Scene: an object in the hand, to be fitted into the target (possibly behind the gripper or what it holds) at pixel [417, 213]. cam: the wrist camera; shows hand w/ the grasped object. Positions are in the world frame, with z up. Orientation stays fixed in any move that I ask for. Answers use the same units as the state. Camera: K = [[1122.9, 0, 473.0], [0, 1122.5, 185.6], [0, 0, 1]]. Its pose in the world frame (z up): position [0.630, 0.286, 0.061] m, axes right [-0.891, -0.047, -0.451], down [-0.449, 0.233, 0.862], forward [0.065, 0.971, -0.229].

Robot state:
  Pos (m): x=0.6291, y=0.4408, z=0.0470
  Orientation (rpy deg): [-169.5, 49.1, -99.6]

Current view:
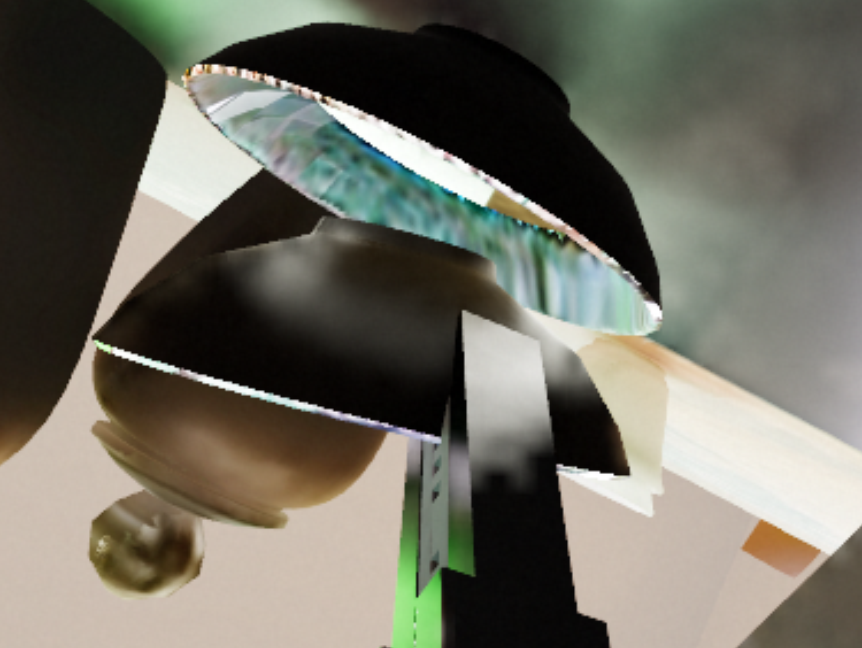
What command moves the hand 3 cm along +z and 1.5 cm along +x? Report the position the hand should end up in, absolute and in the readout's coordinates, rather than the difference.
x=0.6441, y=0.4408, z=0.0770
